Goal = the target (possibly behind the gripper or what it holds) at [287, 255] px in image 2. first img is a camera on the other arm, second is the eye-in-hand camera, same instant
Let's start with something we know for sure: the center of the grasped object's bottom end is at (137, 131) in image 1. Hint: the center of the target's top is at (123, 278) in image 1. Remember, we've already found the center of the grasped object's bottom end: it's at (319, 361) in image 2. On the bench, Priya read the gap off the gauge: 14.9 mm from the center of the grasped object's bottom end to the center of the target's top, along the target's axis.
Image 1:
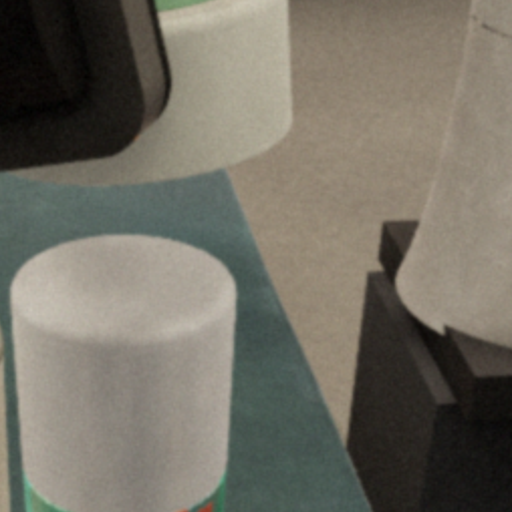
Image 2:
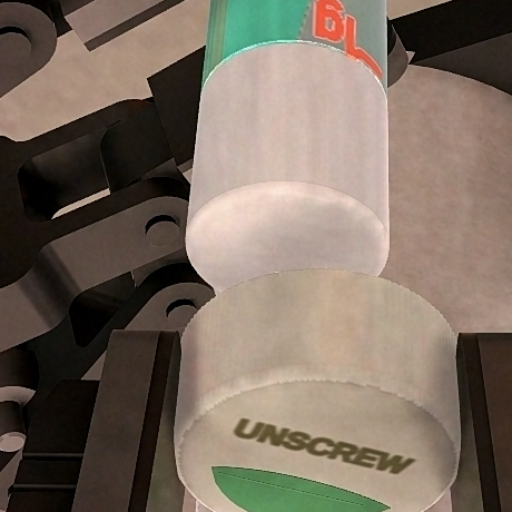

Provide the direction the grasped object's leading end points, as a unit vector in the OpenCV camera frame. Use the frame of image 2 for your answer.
[-0.01, -0.72, 0.69]

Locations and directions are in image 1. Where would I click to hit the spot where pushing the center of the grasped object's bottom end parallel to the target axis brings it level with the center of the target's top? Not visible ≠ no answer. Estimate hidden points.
(137, 262)

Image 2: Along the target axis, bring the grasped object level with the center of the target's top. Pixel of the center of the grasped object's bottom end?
(322, 256)

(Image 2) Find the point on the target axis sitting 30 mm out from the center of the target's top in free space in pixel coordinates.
(274, 480)

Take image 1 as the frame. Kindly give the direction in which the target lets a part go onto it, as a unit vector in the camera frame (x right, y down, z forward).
[0.01, 0.81, 0.59]

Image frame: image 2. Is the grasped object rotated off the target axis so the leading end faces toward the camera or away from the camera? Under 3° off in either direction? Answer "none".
Away

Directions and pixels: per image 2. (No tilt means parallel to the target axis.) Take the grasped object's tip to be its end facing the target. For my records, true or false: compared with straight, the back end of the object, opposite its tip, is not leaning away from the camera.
True

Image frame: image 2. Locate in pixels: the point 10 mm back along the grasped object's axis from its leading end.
(318, 434)

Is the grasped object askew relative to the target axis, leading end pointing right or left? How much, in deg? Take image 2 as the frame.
Left, 1°

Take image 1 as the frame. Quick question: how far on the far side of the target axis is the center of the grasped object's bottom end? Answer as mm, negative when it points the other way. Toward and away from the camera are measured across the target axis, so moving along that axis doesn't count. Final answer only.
+4.0
